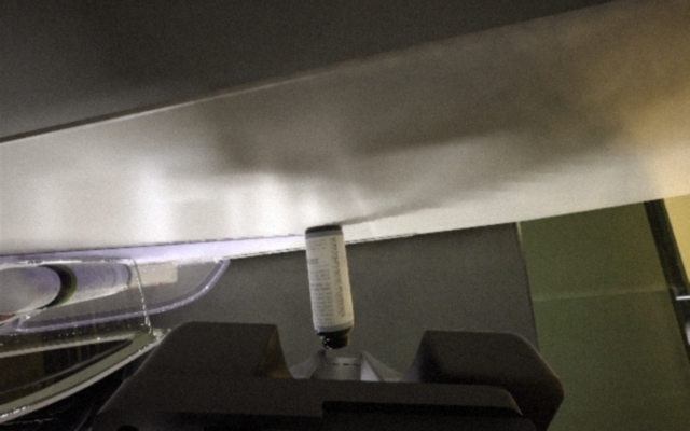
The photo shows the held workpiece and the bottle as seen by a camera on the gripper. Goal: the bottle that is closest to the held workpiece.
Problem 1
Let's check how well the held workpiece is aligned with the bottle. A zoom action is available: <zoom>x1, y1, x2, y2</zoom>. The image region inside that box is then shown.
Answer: <zoom>280, 310, 390, 420</zoom>
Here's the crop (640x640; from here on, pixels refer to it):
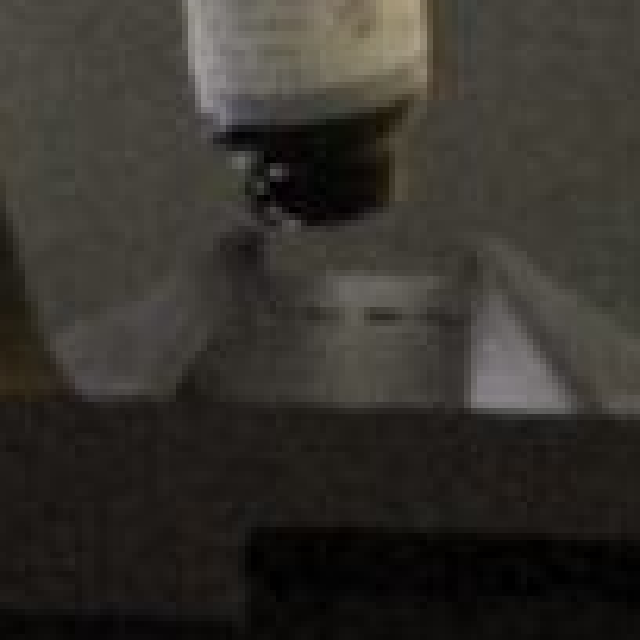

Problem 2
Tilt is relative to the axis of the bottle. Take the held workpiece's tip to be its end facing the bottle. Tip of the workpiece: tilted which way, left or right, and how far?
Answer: 10° to the right

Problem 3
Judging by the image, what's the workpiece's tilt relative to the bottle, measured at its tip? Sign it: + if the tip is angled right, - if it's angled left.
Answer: 10°

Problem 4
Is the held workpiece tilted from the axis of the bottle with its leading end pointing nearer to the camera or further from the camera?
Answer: Further

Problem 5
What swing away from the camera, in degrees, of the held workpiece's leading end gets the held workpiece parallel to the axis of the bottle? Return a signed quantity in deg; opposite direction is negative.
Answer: -23
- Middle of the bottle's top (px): (326, 195)
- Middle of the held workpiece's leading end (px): (365, 277)
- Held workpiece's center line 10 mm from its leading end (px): (361, 396)
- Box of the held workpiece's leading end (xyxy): [260, 272, 472, 282]
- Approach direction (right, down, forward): [-0.12, -0.98, 0.13]
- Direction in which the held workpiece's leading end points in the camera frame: [0.04, -0.86, 0.51]
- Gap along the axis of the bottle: 8 mm
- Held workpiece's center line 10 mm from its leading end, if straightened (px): (377, 384)
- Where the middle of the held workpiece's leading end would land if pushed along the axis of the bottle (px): (356, 198)
